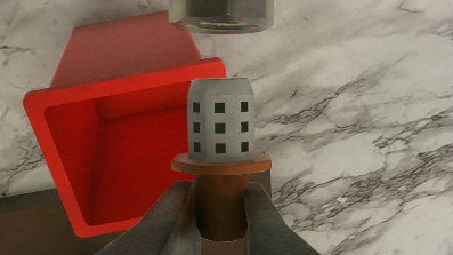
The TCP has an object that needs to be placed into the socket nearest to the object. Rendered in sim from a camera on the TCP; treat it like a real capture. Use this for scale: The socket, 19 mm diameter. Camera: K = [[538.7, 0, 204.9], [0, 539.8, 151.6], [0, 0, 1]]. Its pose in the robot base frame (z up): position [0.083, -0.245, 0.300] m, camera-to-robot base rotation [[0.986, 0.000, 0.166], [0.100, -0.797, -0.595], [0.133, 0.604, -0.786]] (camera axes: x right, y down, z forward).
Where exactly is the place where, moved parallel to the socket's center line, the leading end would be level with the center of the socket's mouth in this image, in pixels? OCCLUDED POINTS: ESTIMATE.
(221, 25)
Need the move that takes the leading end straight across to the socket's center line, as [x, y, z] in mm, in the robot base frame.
[0.7, -2.1, -3.3]
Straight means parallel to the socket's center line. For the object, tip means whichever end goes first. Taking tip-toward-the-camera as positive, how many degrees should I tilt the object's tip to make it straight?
-4.1 degrees
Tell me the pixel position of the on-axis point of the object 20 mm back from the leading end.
(221, 155)
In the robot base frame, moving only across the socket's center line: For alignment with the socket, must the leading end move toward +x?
Yes
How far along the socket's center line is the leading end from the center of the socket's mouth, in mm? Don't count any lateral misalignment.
13.4 mm
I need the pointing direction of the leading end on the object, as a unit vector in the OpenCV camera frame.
[-0.02, -0.99, -0.15]
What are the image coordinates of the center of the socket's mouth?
(221, 28)
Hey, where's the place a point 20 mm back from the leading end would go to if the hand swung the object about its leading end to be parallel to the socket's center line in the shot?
(219, 155)
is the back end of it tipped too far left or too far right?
right
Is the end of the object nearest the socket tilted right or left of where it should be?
left
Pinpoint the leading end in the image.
(220, 78)
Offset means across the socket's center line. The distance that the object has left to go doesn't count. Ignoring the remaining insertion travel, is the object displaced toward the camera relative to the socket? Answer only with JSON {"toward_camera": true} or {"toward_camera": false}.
{"toward_camera": true}
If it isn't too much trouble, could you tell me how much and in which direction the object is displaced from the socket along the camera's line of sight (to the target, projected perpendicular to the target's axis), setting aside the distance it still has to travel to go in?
4.0 mm toward the camera
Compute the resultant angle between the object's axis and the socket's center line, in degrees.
4.5
